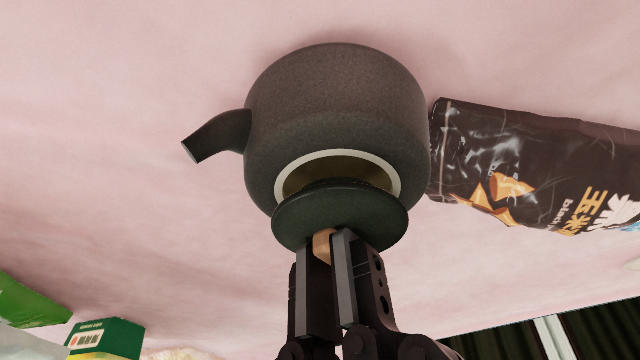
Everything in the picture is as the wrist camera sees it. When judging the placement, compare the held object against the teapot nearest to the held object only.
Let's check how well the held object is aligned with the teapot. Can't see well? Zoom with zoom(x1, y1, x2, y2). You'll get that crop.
zoom(300, 70, 510, 280)
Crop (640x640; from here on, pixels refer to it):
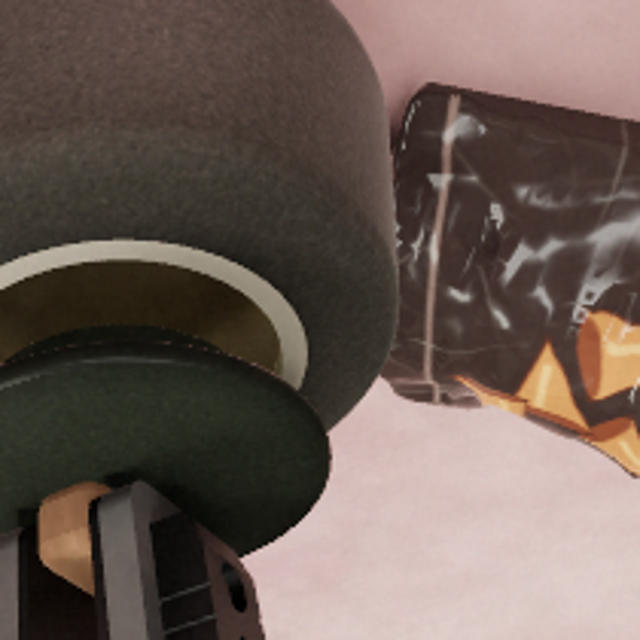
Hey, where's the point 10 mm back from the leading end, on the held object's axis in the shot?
(119, 468)
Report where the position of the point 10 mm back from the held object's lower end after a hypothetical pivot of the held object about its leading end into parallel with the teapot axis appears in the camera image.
(119, 468)
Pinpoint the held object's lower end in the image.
(116, 412)
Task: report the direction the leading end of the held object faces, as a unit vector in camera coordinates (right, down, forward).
[-0.01, -0.76, 0.64]
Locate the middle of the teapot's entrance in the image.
(113, 377)
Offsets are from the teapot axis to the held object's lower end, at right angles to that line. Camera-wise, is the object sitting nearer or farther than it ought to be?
farther
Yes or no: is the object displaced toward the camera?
No
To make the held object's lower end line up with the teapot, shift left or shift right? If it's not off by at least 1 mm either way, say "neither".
neither
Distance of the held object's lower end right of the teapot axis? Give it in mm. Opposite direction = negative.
0
